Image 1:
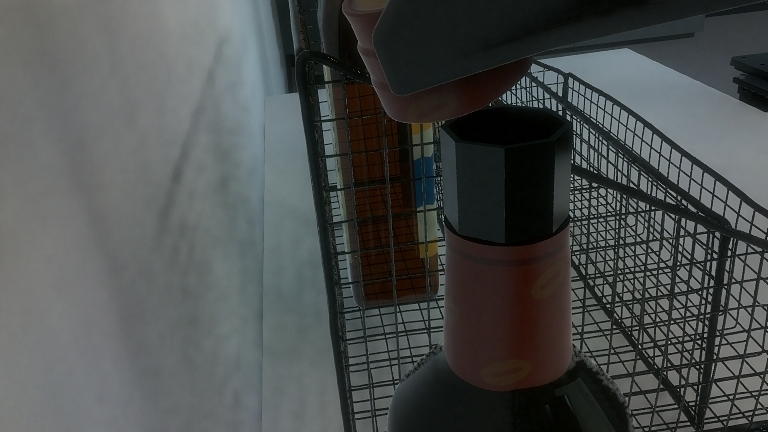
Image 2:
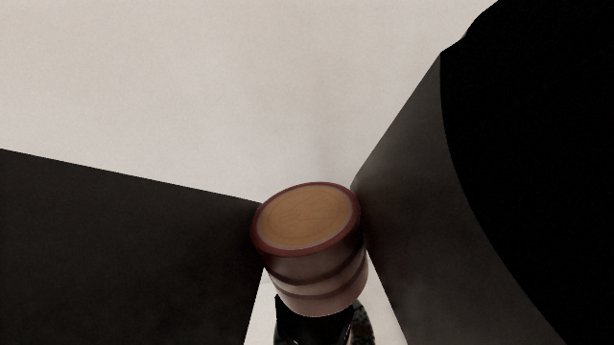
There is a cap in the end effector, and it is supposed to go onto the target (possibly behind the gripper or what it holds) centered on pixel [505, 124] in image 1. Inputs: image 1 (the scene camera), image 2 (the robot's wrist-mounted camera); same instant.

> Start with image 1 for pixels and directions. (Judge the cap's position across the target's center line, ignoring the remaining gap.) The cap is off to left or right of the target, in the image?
Left
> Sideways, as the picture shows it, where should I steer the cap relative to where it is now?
Further right
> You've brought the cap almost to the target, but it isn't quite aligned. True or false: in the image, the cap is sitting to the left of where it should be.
True
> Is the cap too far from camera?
Yes
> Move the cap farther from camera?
No
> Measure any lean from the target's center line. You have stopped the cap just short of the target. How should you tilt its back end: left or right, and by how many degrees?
Right, 16°
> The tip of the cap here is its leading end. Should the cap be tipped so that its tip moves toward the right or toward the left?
Its tip should move toward the left.
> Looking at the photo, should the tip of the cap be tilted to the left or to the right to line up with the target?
To the left.
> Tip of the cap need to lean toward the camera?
Yes
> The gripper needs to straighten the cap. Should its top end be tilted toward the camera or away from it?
away
